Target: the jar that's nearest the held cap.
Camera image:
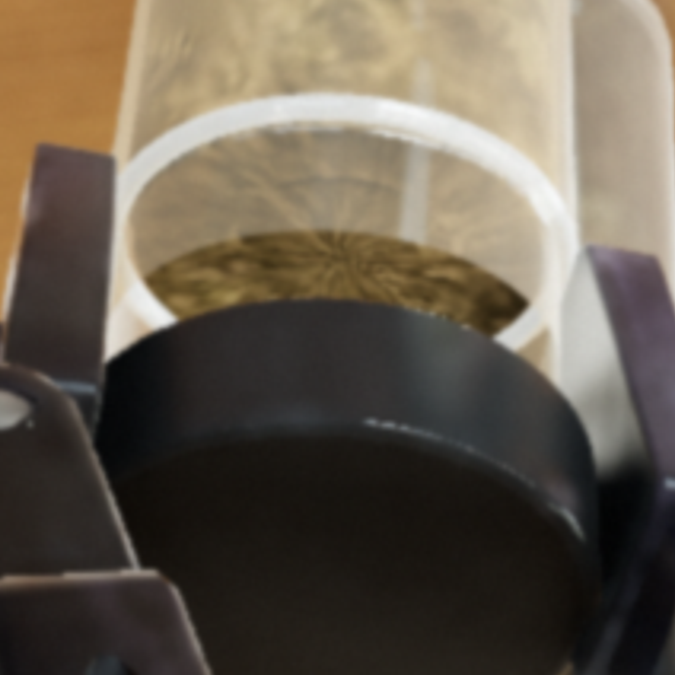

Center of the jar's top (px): (338, 270)
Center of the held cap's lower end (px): (326, 482)
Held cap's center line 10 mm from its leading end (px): (320, 580)
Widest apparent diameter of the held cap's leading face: 542 px
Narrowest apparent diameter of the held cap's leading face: 342 px
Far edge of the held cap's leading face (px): (316, 637)
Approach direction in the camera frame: [0.02, -0.80, 0.59]
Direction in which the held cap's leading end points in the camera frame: [0.00, -0.71, 0.70]
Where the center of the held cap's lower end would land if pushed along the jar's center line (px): (340, 257)
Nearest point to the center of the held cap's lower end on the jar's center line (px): (324, 494)

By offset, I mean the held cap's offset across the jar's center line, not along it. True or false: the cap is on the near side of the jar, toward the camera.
True

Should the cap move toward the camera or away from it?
away

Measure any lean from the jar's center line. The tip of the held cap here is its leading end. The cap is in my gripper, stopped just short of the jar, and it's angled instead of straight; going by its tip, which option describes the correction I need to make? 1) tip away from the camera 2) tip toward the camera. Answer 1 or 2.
2

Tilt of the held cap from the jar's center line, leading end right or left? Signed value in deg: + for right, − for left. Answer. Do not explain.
-0.5
